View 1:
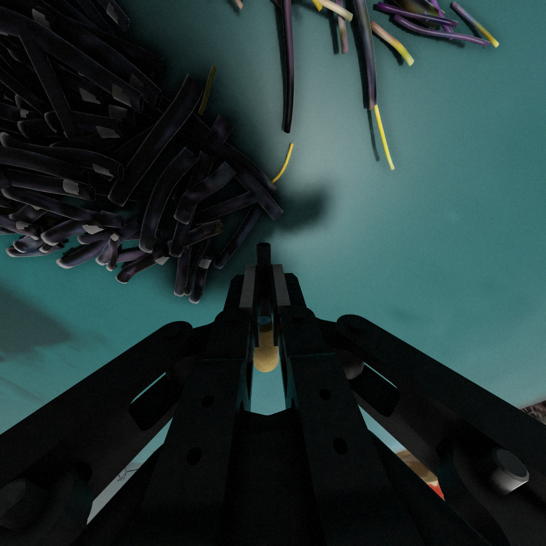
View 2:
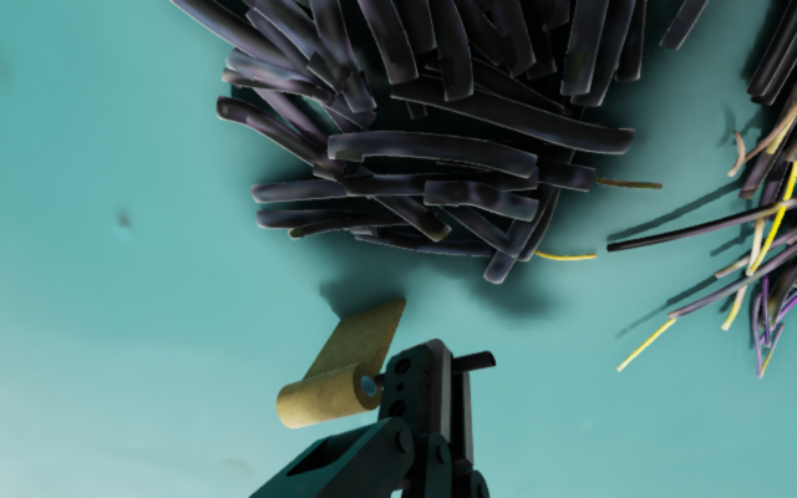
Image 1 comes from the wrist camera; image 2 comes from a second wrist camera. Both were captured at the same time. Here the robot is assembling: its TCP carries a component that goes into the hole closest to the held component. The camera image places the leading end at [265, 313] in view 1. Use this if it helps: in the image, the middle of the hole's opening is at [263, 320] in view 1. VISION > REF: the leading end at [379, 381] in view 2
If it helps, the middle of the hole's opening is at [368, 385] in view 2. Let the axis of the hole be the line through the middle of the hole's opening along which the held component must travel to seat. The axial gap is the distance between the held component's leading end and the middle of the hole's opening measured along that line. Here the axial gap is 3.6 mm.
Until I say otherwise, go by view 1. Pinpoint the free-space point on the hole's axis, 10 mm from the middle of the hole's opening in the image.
[262, 308]
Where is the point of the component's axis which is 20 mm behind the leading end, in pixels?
[264, 289]
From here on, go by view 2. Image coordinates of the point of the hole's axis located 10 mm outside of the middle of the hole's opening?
[388, 380]
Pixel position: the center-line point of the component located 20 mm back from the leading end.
[421, 372]
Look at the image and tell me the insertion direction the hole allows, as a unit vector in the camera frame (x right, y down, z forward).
[-0.81, 0.35, 0.48]
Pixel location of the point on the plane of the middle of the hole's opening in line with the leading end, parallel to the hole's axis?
[371, 383]
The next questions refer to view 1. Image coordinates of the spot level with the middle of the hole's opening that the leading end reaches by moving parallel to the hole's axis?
[266, 317]
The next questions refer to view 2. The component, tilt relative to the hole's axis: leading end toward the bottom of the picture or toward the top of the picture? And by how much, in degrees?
3° up
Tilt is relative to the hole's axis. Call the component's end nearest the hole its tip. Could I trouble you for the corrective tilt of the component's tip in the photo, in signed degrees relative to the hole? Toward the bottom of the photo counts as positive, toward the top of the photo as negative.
+3°
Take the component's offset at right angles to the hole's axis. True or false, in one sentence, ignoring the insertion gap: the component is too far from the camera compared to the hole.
True, it is too far from the camera.
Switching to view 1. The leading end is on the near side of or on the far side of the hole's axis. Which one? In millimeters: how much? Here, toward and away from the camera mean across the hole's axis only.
2 mm to the far side
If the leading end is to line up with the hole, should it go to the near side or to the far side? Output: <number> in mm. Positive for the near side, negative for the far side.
2
